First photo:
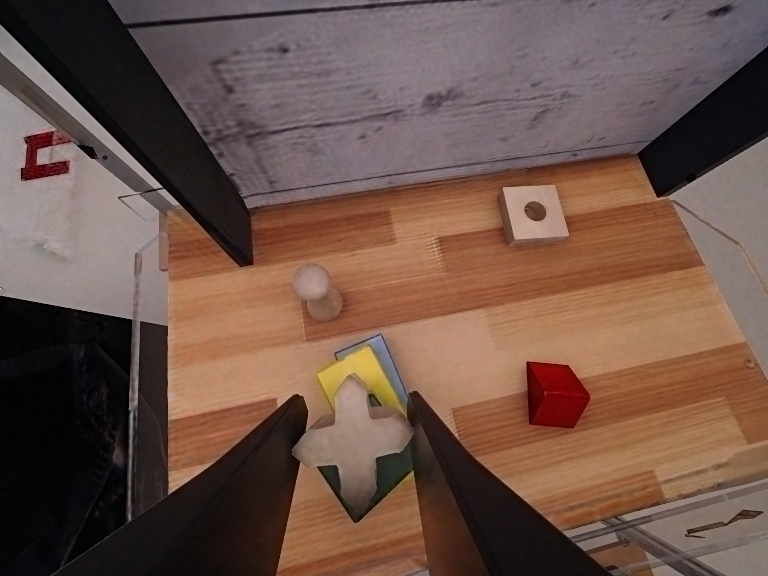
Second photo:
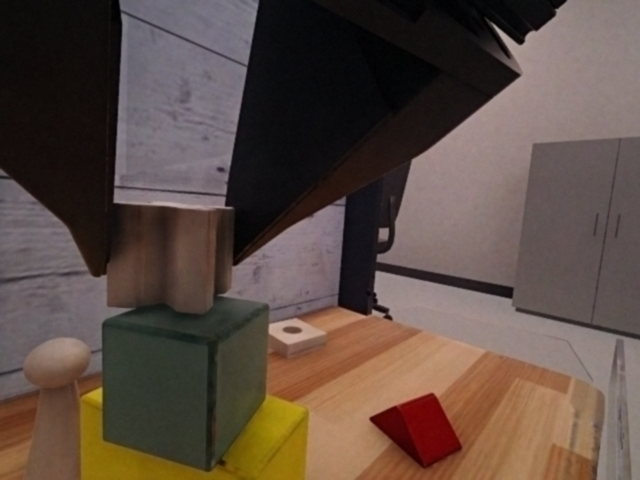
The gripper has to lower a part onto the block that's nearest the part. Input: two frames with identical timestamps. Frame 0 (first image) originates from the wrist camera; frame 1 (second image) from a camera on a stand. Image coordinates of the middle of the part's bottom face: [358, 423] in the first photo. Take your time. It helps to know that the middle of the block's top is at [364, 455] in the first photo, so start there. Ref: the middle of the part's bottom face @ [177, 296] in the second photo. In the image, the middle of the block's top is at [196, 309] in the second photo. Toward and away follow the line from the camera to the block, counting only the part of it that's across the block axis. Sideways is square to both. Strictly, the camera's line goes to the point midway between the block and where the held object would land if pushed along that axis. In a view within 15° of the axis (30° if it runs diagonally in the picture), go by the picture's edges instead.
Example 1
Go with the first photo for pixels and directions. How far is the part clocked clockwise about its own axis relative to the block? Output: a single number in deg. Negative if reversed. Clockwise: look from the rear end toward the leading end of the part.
-14.6
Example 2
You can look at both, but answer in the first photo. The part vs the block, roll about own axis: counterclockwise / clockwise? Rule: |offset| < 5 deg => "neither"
Counterclockwise
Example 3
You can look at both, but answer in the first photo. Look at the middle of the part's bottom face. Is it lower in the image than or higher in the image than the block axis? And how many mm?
Higher, 10.2 mm
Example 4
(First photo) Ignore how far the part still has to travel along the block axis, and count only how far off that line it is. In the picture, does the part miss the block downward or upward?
It misses upward in the picture.
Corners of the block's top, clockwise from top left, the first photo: [303, 449], [372, 391], [424, 461], [355, 527]
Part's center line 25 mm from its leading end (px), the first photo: [354, 441]
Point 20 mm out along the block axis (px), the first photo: [363, 474]
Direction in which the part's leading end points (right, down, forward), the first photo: [-0.04, 0.25, 0.97]
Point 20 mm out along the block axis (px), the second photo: [199, 231]
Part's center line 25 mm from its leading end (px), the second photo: [179, 205]
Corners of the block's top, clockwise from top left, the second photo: [98, 318], [184, 289], [271, 302], [213, 340]
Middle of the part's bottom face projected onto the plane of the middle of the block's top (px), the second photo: [176, 299]
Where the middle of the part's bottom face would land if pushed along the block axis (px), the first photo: [358, 422]
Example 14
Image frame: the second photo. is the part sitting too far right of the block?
no
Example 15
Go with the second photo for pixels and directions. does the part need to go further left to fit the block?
no
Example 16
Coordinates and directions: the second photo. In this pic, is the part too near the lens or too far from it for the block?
Too far
